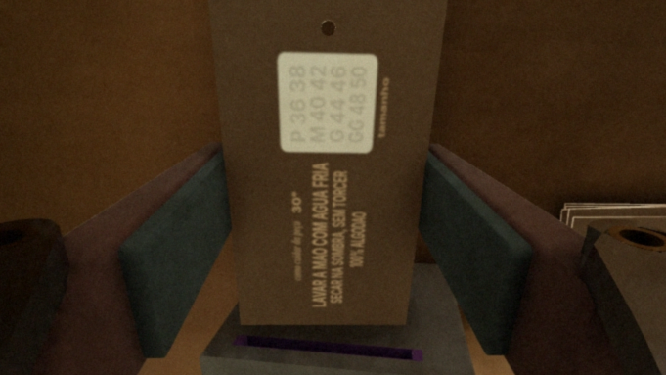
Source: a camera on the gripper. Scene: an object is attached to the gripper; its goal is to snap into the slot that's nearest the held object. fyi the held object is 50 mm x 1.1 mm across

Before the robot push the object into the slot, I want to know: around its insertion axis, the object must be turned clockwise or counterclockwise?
Clockwise

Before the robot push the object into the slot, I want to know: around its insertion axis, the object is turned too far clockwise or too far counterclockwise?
Too far counterclockwise

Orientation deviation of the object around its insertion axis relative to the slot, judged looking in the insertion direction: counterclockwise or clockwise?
counterclockwise

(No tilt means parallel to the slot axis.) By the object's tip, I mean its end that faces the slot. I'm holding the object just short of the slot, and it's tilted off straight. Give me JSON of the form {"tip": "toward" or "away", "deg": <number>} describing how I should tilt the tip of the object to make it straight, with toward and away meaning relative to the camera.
{"tip": "toward", "deg": 3.8}

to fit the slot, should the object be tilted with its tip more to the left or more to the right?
right
